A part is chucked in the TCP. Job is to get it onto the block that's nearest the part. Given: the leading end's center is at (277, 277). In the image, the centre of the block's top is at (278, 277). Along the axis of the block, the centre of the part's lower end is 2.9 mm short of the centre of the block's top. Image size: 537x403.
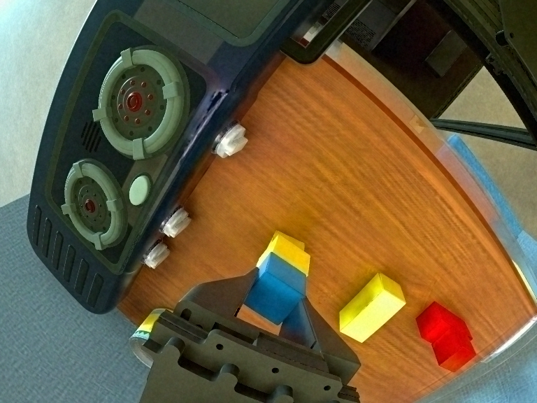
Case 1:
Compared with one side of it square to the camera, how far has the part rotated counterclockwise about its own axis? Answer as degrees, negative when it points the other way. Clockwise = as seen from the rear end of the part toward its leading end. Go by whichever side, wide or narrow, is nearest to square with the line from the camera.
-24
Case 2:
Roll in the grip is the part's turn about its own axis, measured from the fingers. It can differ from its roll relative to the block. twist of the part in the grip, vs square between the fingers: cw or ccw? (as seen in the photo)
cw
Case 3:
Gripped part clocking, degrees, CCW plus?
-10°
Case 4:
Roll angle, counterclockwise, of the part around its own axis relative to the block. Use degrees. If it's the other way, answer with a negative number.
-1
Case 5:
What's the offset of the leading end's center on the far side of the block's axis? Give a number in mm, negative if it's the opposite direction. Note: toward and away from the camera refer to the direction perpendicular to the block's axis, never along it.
-2
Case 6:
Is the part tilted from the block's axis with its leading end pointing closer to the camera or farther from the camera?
farther
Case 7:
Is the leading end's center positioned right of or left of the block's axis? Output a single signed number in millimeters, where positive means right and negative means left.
-1
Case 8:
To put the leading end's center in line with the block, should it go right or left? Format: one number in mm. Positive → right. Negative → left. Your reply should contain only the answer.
1
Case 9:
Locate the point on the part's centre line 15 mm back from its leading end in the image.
(274, 288)
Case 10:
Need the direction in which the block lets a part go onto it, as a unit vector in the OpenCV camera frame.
[0.20, -0.31, 0.93]
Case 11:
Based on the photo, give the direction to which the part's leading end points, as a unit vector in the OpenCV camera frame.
[0.14, -0.22, 0.97]
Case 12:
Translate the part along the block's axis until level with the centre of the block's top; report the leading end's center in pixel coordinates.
(277, 274)
